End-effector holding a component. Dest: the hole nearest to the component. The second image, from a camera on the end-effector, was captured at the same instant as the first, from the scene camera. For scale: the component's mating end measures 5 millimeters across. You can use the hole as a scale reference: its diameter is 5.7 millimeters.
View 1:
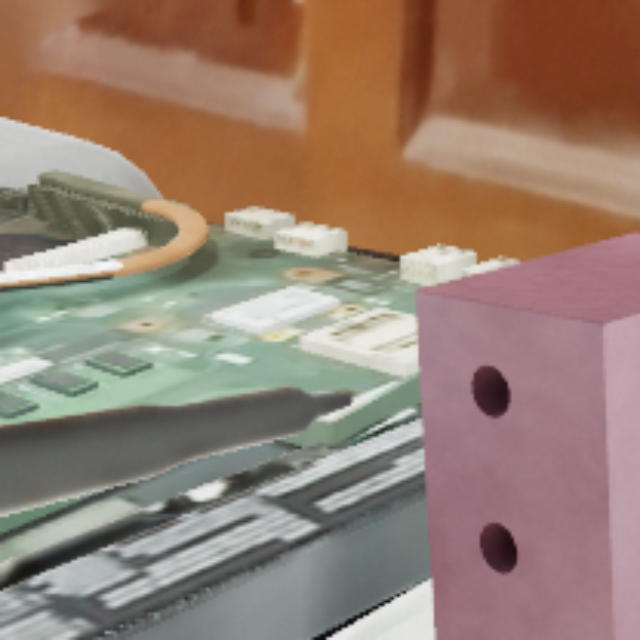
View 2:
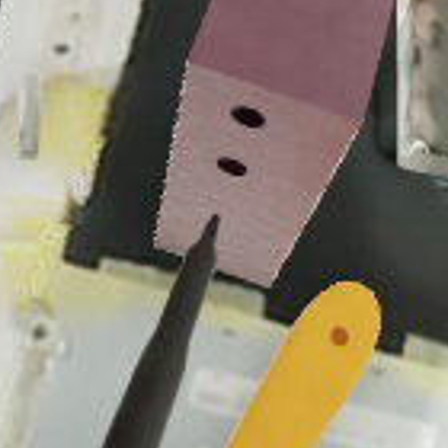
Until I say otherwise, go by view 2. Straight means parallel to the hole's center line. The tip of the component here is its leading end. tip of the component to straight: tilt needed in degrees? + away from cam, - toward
-4°
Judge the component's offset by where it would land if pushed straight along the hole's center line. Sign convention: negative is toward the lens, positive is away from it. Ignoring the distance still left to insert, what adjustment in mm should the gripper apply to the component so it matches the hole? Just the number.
4.0
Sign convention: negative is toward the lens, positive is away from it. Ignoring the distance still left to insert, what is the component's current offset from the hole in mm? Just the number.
-4.0
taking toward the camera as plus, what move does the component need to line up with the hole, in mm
-4.0 mm
